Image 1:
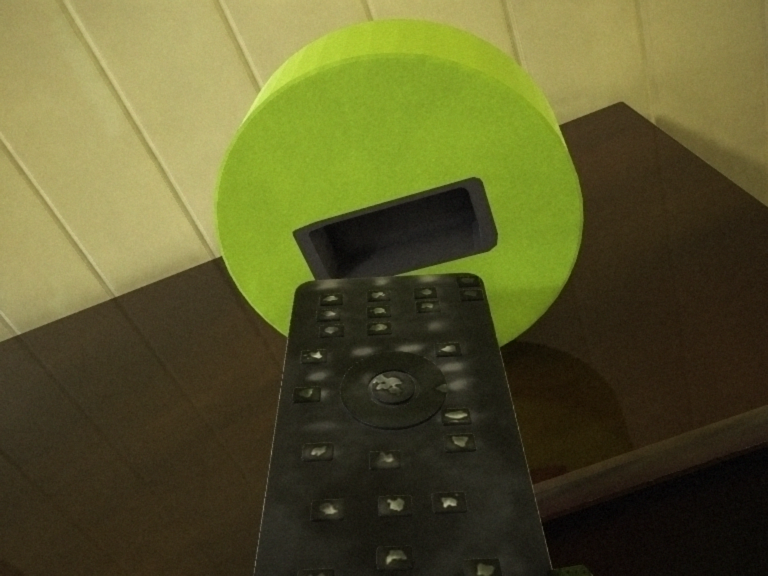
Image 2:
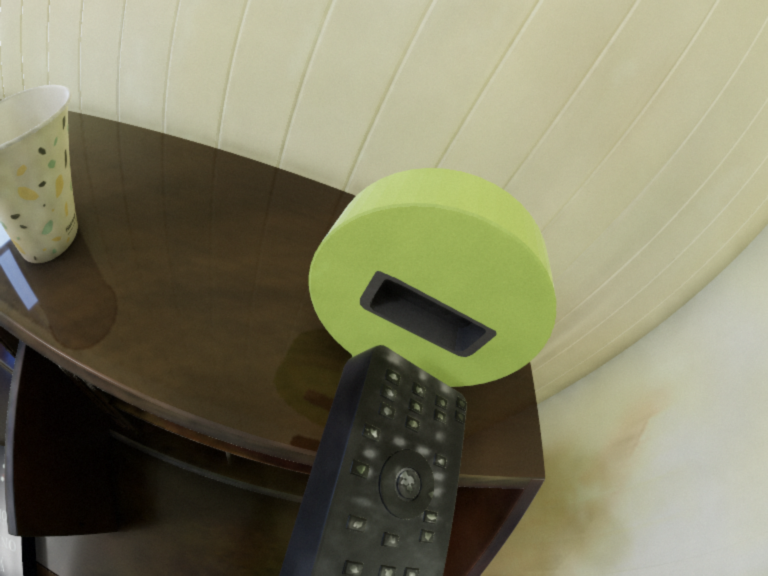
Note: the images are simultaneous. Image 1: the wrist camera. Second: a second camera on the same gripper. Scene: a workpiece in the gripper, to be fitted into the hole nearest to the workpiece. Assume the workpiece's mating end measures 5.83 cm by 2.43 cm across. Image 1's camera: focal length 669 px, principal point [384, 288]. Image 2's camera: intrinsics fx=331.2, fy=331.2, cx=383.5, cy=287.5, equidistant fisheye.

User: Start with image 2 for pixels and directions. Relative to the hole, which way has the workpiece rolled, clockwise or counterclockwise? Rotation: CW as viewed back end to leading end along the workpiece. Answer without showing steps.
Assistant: Clockwise
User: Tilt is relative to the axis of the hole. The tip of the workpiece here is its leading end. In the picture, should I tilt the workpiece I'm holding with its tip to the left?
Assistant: No
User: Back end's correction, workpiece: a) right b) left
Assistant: b
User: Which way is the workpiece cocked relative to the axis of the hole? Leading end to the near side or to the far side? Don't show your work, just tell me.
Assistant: Near side
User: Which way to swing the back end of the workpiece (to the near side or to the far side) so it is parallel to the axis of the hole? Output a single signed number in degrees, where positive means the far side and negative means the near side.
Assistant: -3
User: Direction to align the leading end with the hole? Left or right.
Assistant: Right
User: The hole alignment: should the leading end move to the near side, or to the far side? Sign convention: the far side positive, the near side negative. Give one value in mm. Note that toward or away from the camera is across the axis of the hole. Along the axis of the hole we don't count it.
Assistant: -1.0
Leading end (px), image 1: [389, 302]
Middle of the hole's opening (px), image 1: [395, 238]
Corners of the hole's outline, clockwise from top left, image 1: [306, 230], [466, 185], [485, 246], [333, 285]
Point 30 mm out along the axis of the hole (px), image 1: [391, 287]
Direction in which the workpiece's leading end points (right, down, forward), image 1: [-0.02, -0.60, 0.80]
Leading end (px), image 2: [409, 377]
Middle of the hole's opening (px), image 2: [426, 319]
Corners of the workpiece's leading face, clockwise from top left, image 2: [349, 356], [380, 340], [466, 395], [432, 404]
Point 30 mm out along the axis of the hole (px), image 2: [415, 365]
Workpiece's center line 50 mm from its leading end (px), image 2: [388, 485]
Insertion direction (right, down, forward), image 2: [0.26, -0.66, 0.71]
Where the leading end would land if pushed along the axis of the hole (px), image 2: [424, 319]
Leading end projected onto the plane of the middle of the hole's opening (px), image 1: [395, 242]
